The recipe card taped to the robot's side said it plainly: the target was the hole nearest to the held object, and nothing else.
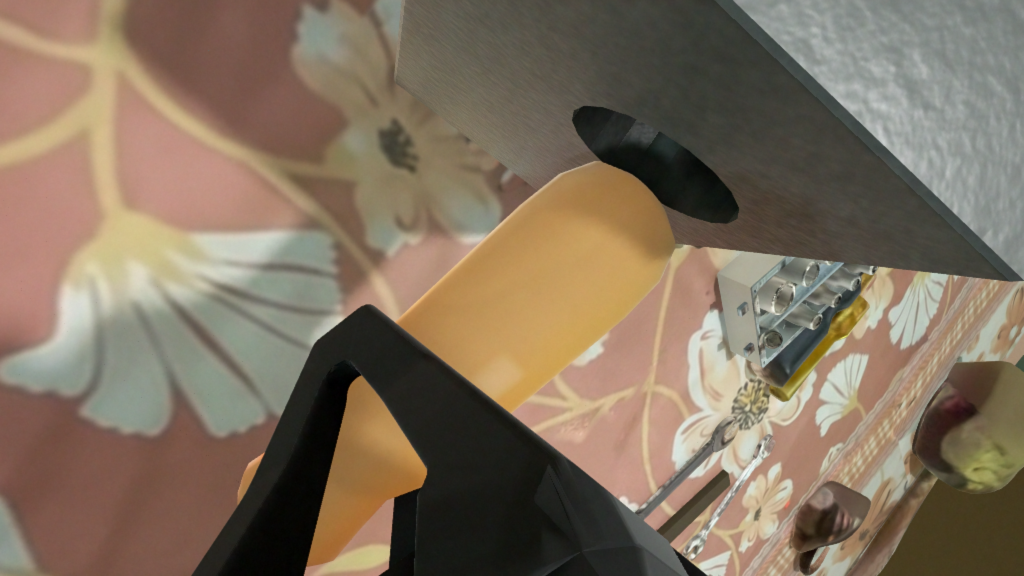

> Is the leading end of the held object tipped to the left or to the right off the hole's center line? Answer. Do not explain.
Right

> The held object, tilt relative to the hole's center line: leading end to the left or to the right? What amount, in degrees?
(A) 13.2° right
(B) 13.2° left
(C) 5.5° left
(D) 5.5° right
A

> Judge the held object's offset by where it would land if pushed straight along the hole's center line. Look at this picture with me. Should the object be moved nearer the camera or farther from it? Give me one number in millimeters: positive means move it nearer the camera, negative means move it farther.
+8.5 mm

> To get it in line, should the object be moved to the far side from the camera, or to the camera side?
To the camera side, 8.5 mm.
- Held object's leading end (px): [644, 196]
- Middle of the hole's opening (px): [651, 168]
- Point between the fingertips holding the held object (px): [391, 359]
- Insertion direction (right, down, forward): [0.57, -0.82, 0.02]
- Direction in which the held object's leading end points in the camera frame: [0.74, -0.67, -0.01]
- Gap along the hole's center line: 2.7 mm
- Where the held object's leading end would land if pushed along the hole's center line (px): [651, 184]
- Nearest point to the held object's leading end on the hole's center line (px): [643, 180]
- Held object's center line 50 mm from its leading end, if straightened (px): [497, 410]
